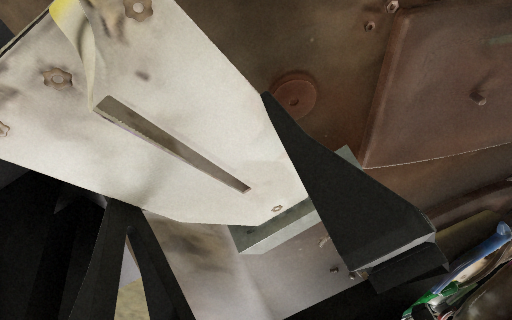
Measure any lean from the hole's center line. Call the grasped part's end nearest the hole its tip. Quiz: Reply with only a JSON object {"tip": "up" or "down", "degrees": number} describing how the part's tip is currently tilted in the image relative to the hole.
{"tip": "down", "degrees": 5}
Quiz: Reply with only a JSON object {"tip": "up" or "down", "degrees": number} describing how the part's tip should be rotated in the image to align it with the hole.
{"tip": "up", "degrees": 5}
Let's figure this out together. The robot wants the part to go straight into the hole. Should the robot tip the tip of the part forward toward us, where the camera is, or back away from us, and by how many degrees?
Back away from us, 6 degrees.
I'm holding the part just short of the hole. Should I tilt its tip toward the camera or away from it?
Away from the camera.
